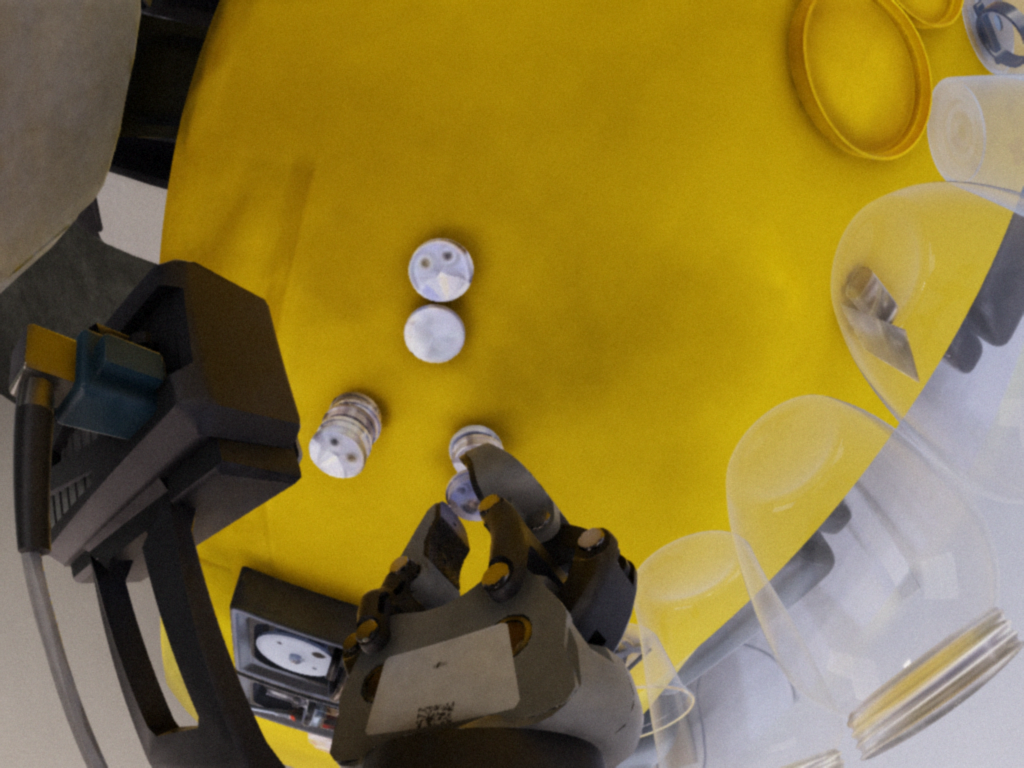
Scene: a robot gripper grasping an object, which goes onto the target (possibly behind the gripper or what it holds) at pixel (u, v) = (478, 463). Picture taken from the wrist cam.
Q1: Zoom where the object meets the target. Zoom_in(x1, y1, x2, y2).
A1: zoom_in(400, 420, 510, 530)
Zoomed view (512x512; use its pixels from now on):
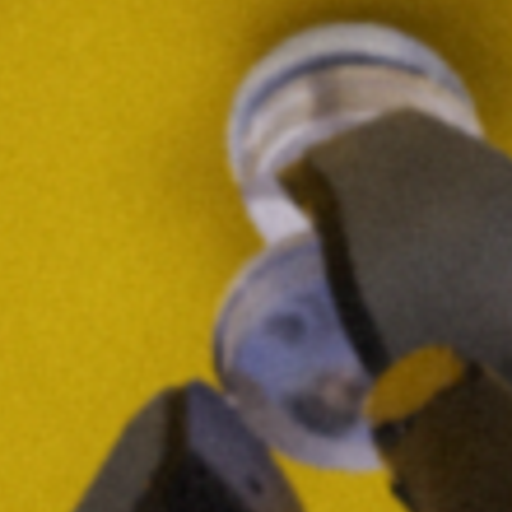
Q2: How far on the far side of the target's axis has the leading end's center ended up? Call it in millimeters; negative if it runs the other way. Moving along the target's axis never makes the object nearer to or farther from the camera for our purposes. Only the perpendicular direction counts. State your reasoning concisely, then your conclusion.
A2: Leading end at (353, 333), target at (364, 203)
Gap along the axis ≈ 21.3 mm
Pushed straight on, it lands at (359, 190)
Its miss has a component of 12.4 px closer to the camera
Scale that way ≈ 7.72 px/mm
Offset = 12.4 / 7.72 = 1.6 mm
So: -1.6
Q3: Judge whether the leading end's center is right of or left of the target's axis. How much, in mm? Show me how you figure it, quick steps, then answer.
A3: Leading end at (353, 333), target at (364, 203)
Gap along the axis ≈ 21.3 mm
Pushed straight on, it lands at (359, 190)
Its miss has a component of 5.1 px left
Scale that way ≈ 9.95 px/mm
Offset = 5.1 / 9.95 = 0.5 mm
So: left, 0.5 mm
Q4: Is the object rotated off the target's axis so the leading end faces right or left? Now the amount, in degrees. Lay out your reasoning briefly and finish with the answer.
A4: Leading end at (353, 333)
10 mm back along its center line: (357, 400)
If it were straight, that would be at (349, 408)
The difference has a component of 6.9 px right
At about 11.26 px/mm, that's 6.9 / 11.26 = 0.6 mm
Its tail end leans asin(0.6 / 10) = 3° that way, so its leading end points left
So: left, 3°
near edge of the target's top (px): (368, 110)
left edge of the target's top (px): (248, 197)
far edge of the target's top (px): (360, 290)
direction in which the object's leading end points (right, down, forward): [-0.10, -0.41, 0.91]
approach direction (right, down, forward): [-0.03, -0.49, 0.87]
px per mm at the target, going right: 9.9
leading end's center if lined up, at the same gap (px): (358, 346)
